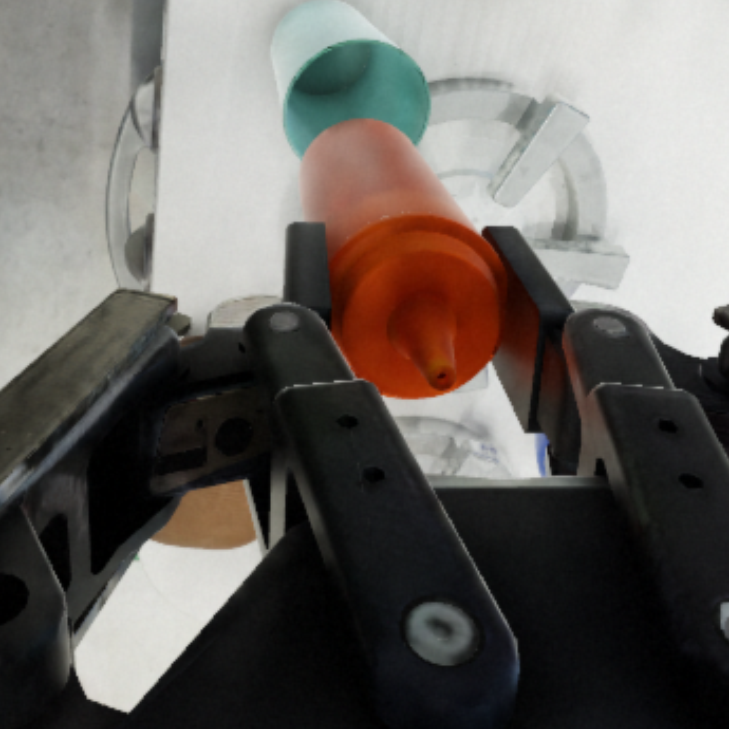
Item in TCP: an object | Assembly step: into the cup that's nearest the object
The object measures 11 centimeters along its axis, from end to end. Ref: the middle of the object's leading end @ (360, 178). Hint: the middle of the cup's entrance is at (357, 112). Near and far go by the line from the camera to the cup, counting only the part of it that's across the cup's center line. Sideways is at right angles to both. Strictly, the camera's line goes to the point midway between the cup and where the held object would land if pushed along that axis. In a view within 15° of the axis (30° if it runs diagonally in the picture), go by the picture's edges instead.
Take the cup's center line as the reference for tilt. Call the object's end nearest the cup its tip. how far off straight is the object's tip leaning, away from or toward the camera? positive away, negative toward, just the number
+11.4°
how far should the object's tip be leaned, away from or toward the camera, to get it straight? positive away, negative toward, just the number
-11.4°
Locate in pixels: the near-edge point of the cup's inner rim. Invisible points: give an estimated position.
(327, 51)
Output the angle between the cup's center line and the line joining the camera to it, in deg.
24.7°
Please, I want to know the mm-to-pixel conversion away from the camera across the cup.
2.9
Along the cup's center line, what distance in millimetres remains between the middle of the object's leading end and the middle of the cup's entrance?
39.1 mm
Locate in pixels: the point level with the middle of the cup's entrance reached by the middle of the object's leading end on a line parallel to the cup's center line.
(334, 123)
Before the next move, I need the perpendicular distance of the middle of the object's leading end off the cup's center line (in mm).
8.0 mm
